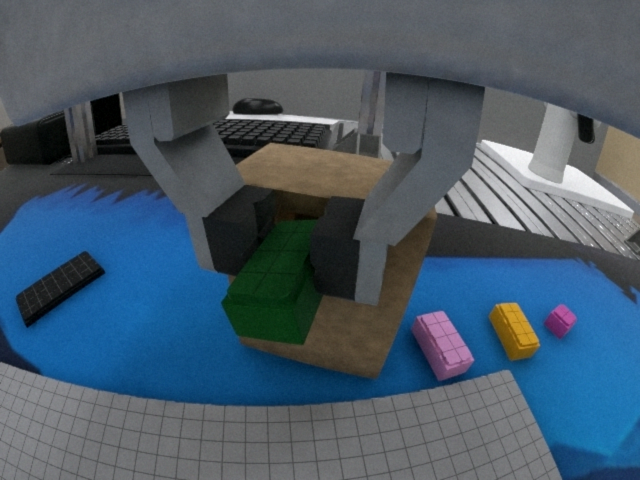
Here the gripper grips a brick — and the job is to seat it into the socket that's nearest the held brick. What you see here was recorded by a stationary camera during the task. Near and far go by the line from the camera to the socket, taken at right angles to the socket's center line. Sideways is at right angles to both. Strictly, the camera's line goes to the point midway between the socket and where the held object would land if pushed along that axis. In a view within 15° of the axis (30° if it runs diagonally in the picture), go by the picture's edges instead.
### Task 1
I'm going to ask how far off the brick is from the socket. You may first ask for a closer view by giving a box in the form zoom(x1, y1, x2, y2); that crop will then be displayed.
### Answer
zoom(220, 140, 430, 350)
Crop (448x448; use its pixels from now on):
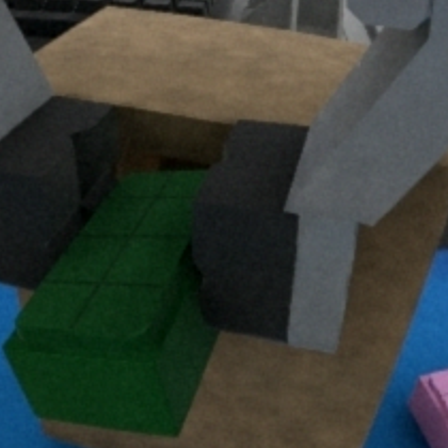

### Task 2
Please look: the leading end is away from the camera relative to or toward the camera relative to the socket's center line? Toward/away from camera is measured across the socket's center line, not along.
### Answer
Toward

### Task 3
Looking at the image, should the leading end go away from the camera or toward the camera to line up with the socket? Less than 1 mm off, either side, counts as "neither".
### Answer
Away

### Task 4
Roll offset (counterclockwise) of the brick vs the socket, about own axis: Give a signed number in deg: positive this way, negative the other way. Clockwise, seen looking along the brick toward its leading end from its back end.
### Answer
14.6

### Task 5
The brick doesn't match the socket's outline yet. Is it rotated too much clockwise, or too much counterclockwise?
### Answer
It's rotated too much counterclockwise.

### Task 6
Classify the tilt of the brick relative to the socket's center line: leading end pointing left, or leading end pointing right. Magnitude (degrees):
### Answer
0.8° right

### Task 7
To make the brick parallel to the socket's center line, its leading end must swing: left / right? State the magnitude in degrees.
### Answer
0.8° left

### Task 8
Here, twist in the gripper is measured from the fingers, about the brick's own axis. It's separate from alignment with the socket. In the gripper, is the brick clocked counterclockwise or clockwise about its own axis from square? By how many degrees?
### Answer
10.7° counterclockwise

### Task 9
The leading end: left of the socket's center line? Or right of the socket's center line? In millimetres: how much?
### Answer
0.4 mm right
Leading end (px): (187, 205)
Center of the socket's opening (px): (182, 207)
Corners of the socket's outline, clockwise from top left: (116, 146), (257, 173), (245, 265), (117, 237)
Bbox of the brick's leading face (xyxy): [126, 164, 251, 243]
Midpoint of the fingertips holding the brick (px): (156, 288)
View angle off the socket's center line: 36.2°
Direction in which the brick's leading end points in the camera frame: [0.26, -0.52, 0.81]
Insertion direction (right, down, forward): [0.25, -0.52, 0.82]
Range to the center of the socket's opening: 8.5 cm
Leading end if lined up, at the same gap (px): (175, 220)
